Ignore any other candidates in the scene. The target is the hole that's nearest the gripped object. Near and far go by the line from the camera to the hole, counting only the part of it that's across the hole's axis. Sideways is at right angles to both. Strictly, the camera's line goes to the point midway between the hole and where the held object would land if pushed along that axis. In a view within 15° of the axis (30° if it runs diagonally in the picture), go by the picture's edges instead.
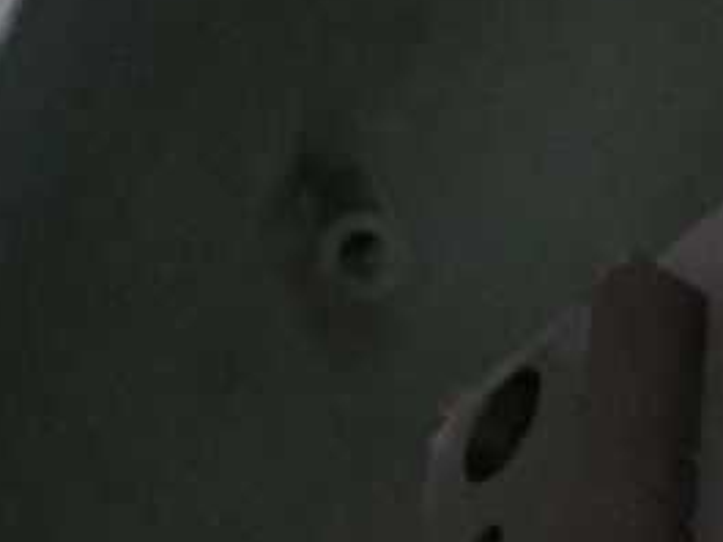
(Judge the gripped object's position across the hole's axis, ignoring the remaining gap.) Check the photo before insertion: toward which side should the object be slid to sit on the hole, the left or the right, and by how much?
The left, 2 mm
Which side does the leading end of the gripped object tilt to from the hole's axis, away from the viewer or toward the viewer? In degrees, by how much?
Unclear from this view: probably between 44° toward and 20° away. A closer look or another angle would help.
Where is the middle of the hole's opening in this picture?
[362, 255]
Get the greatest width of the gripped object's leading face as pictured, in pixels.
34
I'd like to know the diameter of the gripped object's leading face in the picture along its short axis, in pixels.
32
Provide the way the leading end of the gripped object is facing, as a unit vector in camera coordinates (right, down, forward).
[-0.29, -0.16, 0.94]
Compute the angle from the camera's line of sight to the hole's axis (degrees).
21
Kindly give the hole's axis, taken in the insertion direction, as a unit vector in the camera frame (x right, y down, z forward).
[-0.17, -0.34, 0.92]
